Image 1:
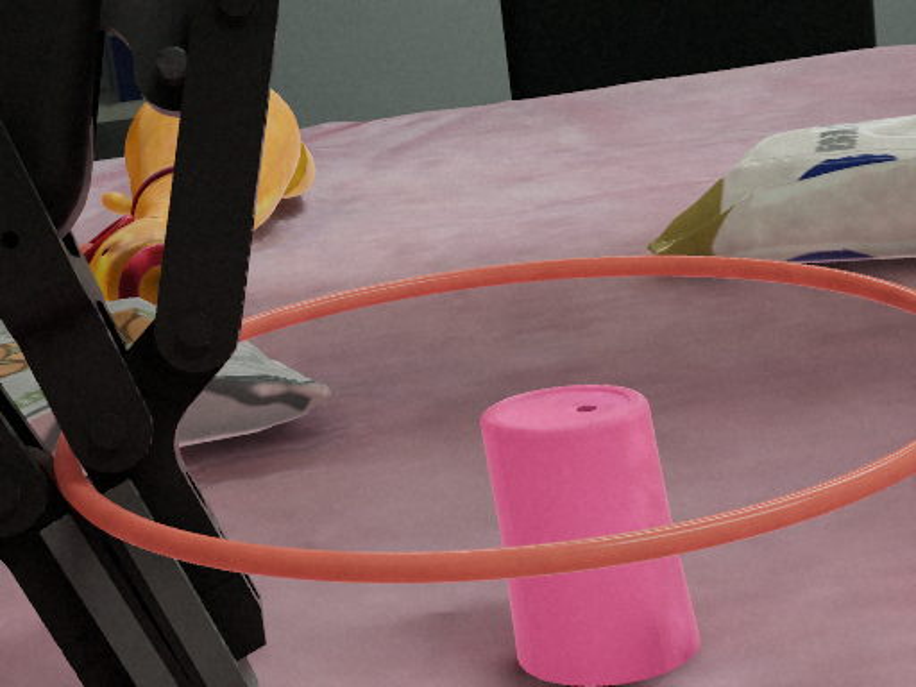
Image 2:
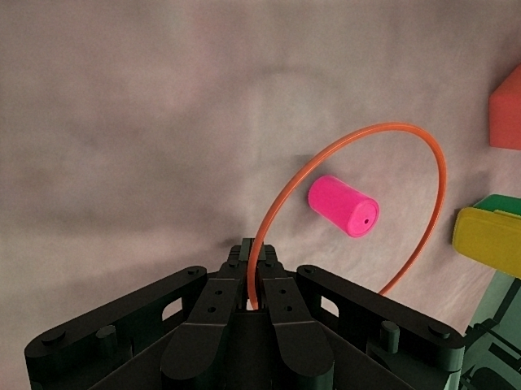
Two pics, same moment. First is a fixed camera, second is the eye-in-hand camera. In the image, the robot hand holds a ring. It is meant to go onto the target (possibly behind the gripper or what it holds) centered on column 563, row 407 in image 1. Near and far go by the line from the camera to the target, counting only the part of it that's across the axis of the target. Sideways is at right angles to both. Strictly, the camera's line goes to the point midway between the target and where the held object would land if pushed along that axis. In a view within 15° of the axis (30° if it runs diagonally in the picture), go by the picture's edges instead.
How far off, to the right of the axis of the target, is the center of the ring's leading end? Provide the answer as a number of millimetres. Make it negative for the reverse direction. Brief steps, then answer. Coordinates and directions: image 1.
Leading end at (522, 398), target at (563, 407)
Gap along the axis ≈ 6.1 mm
Pushed straight on, it lands at (526, 435)
Its miss has a component of 40.2 px to the left
Scale that way ≈ 6.23 px/mm
Offset = 40.2 / 6.23 = 6.5 mm
Answer: -6.5

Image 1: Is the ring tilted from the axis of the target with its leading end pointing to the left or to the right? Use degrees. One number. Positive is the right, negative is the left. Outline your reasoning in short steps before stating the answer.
Leading end at (522, 398)
10 mm back along its center line: (515, 337)
If it were straight, that would be at (514, 336)
The difference has a component of 1.0 px to the right
At about 6.43 px/mm, that's 1.0 / 6.43 = 0.2 mm
Its rear end leans asin(0.2 / 10) = 1° that way, so its leading end points to the left
Answer: -1

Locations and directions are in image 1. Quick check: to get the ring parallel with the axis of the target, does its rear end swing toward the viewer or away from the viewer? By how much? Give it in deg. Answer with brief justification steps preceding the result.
Leading end at (522, 398)
10 mm back along its center line: (515, 337)
If it were straight, that would be at (514, 336)
The difference has a component of 0.8 px toward the viewer
At about 1.46 px/mm, that's 0.8 / 1.46 = 0.5 mm
Its rear end leans asin(0.5 / 10) = 3° that way, so its leading end points away from the viewer
Answer: away, 3 degrees

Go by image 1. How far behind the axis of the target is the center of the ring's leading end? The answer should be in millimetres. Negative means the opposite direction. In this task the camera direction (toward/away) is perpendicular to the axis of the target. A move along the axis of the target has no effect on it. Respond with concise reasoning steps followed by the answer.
Image 1: leading end at (522, 398), target at (563, 407)
Image 2: leading end at (356, 243), target at (363, 219)
Let g be the gap along the axis, d the offset away from image 1's camera, and s the offset to the right in image 1
s ≈ -6.5 mm
In image 1 it looks 2.1 mm out along the axis: 0.96 g + 0.26 d = 2.1
In image 2 it looks 15.3 mm across the axis (down is positive): -0.95 d - 0.32 s = 15.3
Solving: g = 6.0 mm, d = -13.9 mm
Answer: -13.9

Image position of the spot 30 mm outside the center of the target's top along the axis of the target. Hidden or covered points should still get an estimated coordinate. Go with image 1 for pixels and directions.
(542, 228)

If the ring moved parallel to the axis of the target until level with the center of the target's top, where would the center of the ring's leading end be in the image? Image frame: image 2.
(349, 238)
